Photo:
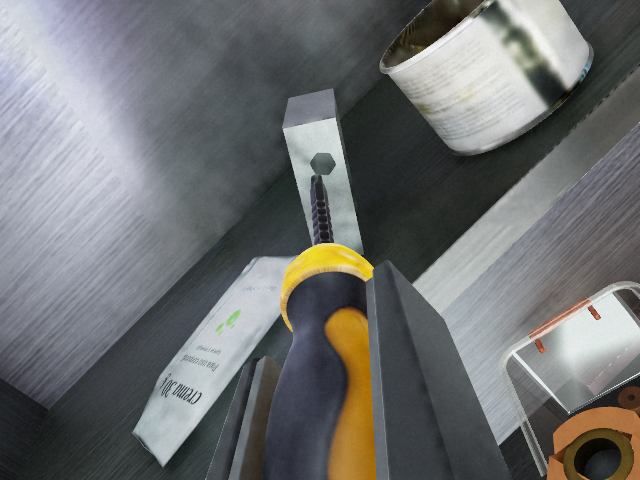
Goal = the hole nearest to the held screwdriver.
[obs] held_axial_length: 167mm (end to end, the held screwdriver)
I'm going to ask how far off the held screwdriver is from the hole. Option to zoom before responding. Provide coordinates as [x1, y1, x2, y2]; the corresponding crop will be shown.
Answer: [260, 140, 360, 240]
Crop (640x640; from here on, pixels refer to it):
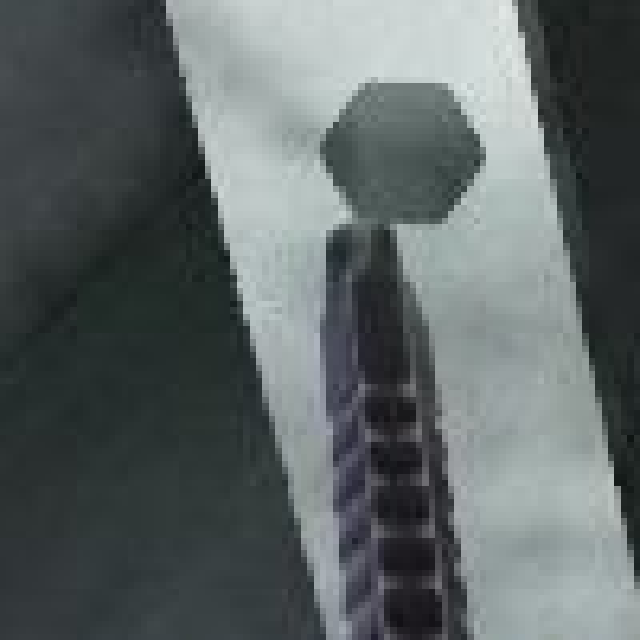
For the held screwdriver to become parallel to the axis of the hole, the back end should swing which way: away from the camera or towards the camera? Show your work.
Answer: If it were straight, the held screwdriver would be seen about 21° from end-on
It's seen about 25° from end-on
Its back end leans 25 - 21 = 4° away from the camera, so its leading end points towards the camera
So: towards
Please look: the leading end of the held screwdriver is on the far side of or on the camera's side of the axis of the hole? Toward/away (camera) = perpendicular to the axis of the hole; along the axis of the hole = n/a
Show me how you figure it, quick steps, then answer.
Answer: Leading end at [362, 225], hole at [402, 153]
Gap along the axis ≈ 4.7 mm
Pushed straight in, it lands at [362, 197]
Its miss has a component of 44.1 px away from the camera
Scale that way ≈ 15.93 px/mm
Offset = 44.1 / 15.93 = 2.8 mm
So: far side
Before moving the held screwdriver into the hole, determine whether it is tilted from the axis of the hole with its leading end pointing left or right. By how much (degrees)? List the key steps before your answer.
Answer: Leading end at [362, 225]
30 mm back along its center line: [390, 468]
If it were straight, that would be at [359, 434]
The difference has a component of 31.5 px right
At about 19.55 px/mm, that's 31.5 / 19.55 = 1.6 mm
Its back end leans asin(1.6 / 30) = 3° that way, so its leading end points left
So: 3 deg left
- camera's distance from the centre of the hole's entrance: 21.2 cm
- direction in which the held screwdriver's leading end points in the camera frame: [-0.05, -0.52, 0.86]
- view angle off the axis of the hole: 20 deg
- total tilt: 5 deg
